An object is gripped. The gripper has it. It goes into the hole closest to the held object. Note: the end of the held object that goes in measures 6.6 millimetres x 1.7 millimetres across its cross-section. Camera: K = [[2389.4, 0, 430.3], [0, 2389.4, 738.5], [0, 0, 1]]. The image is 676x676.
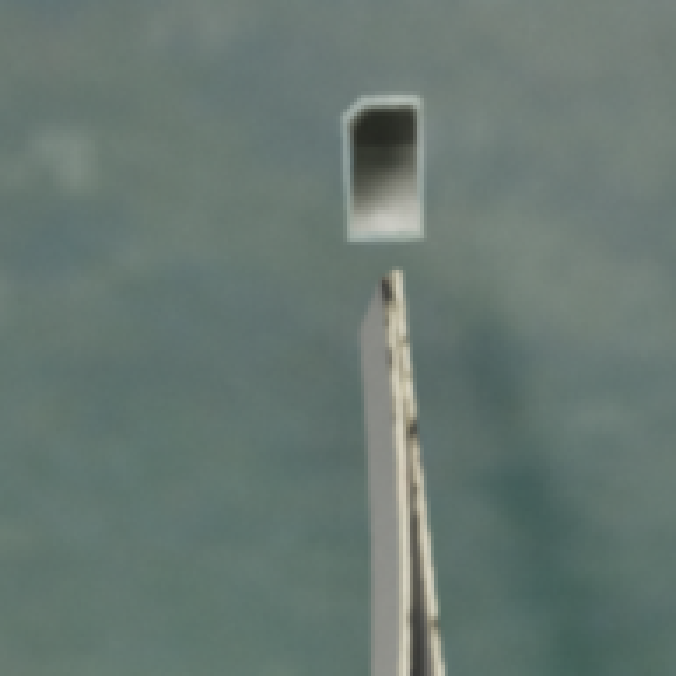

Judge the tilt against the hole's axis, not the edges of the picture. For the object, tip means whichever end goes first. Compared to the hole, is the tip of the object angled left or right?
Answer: Left.
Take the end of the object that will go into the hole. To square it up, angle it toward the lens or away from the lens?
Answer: Away from the lens
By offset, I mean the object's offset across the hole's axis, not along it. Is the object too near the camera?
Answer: Yes
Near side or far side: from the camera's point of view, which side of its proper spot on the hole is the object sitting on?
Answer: Near side
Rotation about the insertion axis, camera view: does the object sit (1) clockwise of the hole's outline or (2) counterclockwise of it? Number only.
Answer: 1
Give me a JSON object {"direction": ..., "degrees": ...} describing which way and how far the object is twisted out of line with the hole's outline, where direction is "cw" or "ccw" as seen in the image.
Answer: {"direction": "cw", "degrees": 15}
